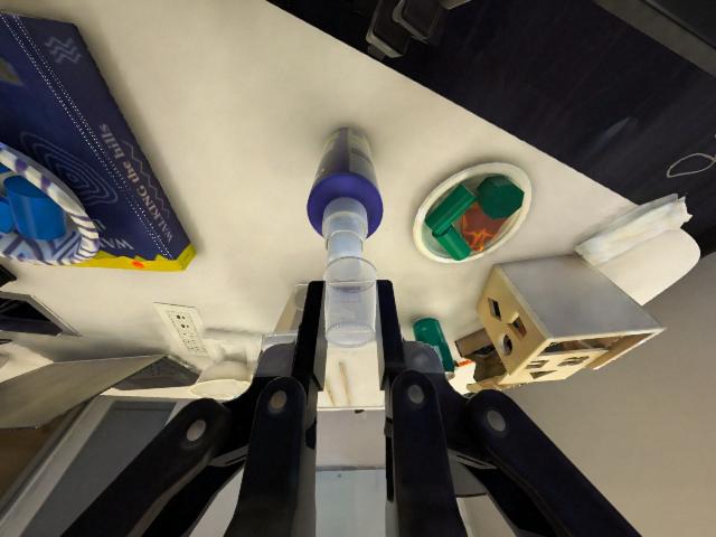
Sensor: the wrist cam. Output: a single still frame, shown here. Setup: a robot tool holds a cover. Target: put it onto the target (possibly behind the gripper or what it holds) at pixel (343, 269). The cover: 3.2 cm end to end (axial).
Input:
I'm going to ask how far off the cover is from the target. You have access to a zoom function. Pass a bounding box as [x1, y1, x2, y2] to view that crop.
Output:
[280, 230, 400, 350]
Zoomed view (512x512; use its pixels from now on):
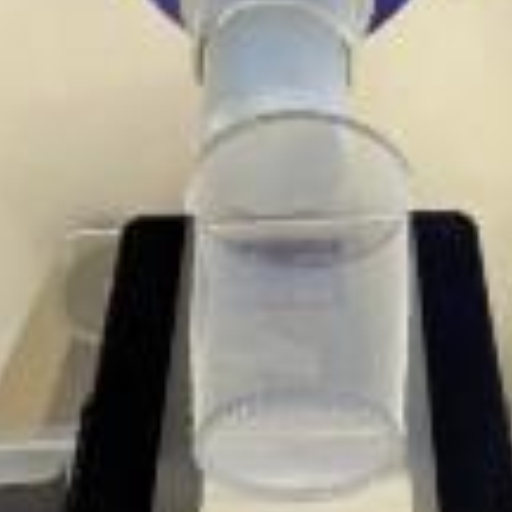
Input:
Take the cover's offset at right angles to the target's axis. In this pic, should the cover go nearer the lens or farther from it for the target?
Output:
Nearer
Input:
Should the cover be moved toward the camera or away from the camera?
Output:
toward the camera
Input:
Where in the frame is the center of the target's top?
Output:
(271, 165)
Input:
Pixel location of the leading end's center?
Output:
(300, 194)
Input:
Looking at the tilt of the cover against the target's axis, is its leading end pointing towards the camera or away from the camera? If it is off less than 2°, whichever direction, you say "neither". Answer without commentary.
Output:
neither
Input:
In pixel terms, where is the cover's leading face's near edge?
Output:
(303, 108)
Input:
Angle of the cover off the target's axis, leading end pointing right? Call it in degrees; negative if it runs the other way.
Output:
1
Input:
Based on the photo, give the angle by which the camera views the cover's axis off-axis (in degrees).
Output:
47°
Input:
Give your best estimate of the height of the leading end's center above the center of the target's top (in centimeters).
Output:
0.2 cm
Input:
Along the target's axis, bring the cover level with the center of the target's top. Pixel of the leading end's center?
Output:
(300, 182)
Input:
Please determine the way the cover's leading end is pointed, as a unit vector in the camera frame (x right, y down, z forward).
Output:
[-0.02, -0.70, 0.71]
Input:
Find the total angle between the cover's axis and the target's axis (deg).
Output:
1°
